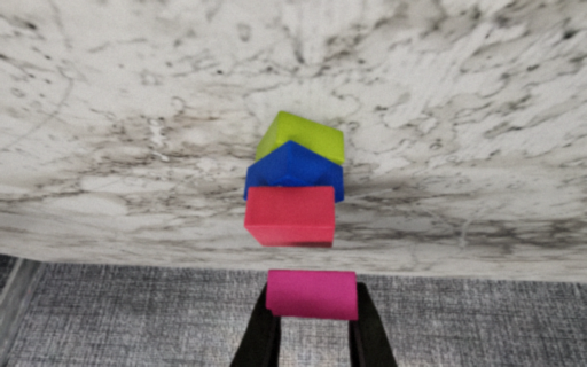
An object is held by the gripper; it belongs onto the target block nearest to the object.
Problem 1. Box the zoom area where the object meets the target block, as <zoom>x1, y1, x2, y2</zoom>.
<zoom>180, 157, 390, 367</zoom>
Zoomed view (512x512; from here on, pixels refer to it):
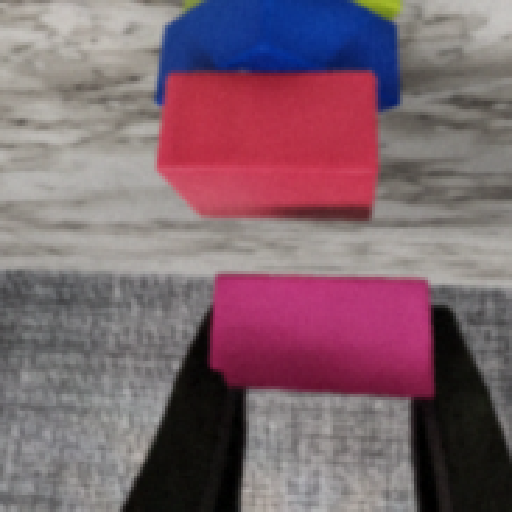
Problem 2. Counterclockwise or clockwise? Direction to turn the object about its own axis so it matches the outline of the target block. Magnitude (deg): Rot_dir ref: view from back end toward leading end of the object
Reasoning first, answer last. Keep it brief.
Across its leading end, its midline runs from (241, 280) to (428, 285)
Matched to the target block, that would run from (239, 279) to (427, 285)
So it's rolled about 6° counterclockwise
Answer: 6 degrees clockwise
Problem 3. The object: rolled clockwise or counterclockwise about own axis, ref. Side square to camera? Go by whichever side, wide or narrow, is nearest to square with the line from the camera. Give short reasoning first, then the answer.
Across its leading end, its midline runs from (241, 280) to (428, 285)
Square to the camera, that would run from (238, 279) to (427, 285)
So it's rolled about 7° counterclockwise
Answer: counterclockwise
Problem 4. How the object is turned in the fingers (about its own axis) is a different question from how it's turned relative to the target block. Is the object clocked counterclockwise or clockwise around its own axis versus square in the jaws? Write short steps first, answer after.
Across its leading end, its midline runs from (241, 280) to (428, 285)
Square in the fingers, that would run from (239, 279) to (427, 285)
So it's rolled about 6° counterclockwise
Answer: counterclockwise
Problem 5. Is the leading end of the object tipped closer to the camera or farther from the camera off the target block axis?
closer
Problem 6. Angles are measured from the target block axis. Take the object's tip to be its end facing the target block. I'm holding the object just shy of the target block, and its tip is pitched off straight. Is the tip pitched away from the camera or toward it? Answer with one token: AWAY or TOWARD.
TOWARD
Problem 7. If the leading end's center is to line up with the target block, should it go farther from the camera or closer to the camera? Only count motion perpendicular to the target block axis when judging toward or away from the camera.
closer
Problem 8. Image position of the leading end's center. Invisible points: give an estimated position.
(331, 282)
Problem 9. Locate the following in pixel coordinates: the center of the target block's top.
(275, 199)
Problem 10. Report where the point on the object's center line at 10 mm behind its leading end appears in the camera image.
(331, 351)
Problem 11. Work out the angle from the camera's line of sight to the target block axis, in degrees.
76
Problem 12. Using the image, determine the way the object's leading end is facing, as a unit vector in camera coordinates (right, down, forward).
[0.04, -0.93, 0.37]
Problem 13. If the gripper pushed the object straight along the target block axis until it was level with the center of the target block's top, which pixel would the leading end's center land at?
(332, 214)
